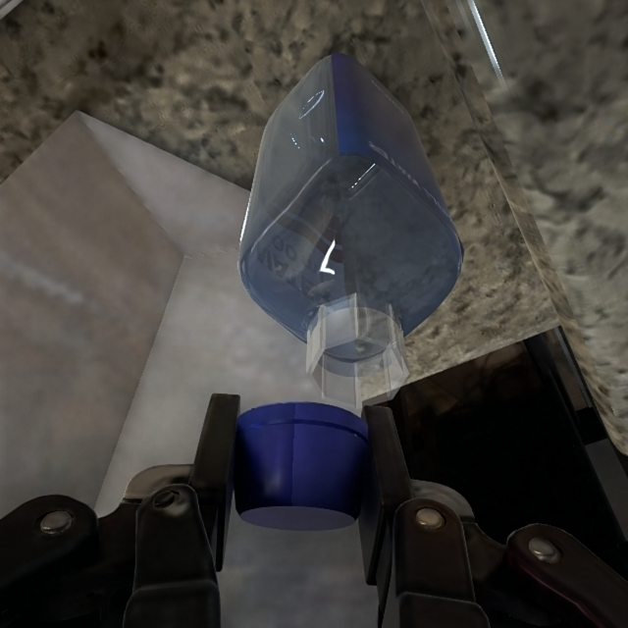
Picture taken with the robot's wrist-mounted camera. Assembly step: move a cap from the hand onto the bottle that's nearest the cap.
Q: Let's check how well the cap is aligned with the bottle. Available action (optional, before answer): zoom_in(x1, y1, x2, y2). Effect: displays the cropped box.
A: zoom_in(170, 250, 500, 580)
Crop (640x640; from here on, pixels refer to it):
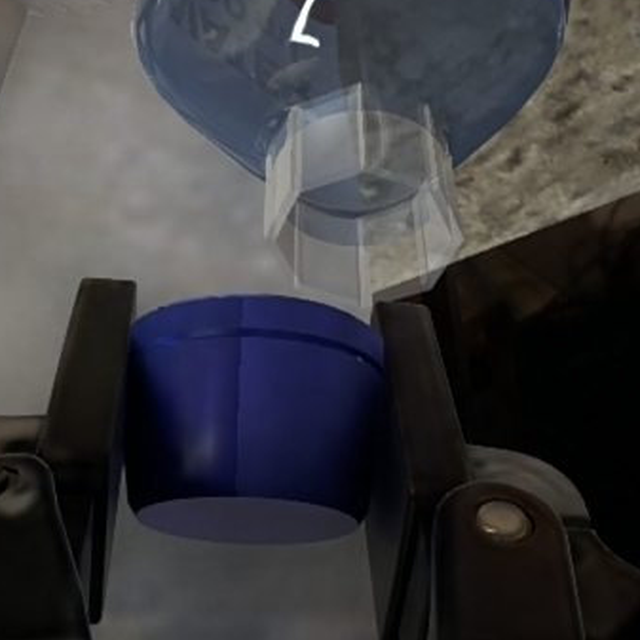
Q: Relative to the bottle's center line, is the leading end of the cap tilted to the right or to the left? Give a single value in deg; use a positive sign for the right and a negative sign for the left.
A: 1
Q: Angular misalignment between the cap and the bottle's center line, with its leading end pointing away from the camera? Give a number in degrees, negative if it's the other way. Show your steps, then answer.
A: If it were straight, the cap would be seen about 49° from end-on
It's seen about 70° from end-on
Its back end leans 70 - 49 = 21° further from the camera, so its leading end points nearer to the camera
=> -21
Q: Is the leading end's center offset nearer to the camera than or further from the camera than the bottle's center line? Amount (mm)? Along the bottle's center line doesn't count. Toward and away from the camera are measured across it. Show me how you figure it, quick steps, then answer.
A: Leading end at [255, 339], bottle at [364, 240]
Gap along the axis ≈ 14.5 mm
Pushed straight on, it lands at [259, 255]
Its miss has a component of 14.8 px further from the camera
Scale that way ≈ 5.44 px/mm
Offset = 14.8 / 5.44 = 2.7 mm
=> 2.7 mm further
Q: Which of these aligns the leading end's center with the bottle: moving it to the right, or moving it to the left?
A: right
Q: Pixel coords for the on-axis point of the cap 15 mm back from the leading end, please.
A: [249, 463]
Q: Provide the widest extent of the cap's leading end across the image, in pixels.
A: 257
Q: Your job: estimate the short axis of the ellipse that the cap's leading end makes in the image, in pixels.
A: 92
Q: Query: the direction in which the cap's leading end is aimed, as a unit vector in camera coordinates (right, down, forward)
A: [0.03, -0.85, 0.52]
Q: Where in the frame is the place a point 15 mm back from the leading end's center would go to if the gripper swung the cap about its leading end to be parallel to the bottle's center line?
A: [250, 443]
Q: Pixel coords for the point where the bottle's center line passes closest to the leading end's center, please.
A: [369, 324]
